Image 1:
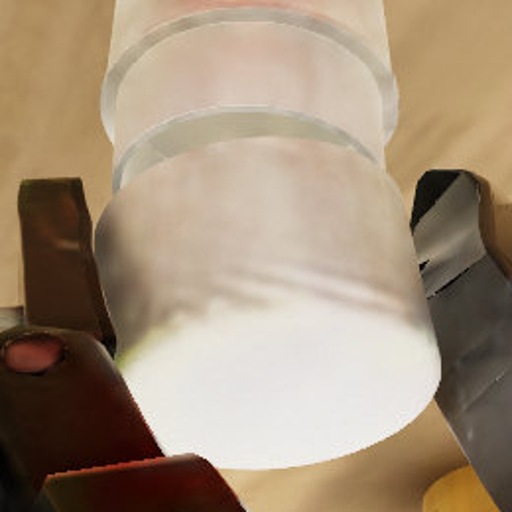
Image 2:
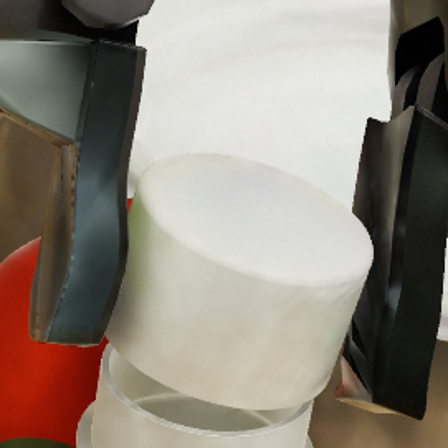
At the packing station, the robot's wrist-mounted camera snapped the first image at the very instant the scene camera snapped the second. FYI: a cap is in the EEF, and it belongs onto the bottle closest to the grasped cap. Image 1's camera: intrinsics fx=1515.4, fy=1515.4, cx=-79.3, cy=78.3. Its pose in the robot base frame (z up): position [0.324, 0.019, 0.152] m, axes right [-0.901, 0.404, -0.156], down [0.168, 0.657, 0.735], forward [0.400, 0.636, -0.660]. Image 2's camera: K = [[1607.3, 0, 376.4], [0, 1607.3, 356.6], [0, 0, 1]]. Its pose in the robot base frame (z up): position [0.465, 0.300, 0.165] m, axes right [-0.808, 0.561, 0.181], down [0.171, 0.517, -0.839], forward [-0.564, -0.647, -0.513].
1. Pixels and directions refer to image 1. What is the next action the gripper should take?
Tilt the cap's back end 8.9° to the left and 2.0° toward the viewer, pivoting on its leading end. Then slide it straight on.
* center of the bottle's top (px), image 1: (245, 196)
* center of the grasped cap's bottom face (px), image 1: (247, 233)
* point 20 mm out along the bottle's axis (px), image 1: (242, 352)
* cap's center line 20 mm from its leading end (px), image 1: (276, 400)
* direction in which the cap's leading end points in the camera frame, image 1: [0.00, -0.75, 0.66]
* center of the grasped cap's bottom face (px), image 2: (215, 336)
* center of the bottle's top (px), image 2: (209, 371)
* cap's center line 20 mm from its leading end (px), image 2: (259, 209)
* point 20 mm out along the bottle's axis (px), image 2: (229, 242)
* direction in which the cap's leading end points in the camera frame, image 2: [-0.33, 0.81, 0.48]
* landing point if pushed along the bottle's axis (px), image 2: (210, 369)
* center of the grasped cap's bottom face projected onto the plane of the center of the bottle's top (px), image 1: (247, 194)
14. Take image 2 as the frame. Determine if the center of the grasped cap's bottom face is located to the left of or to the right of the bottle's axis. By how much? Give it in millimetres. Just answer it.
right, 0.1 mm
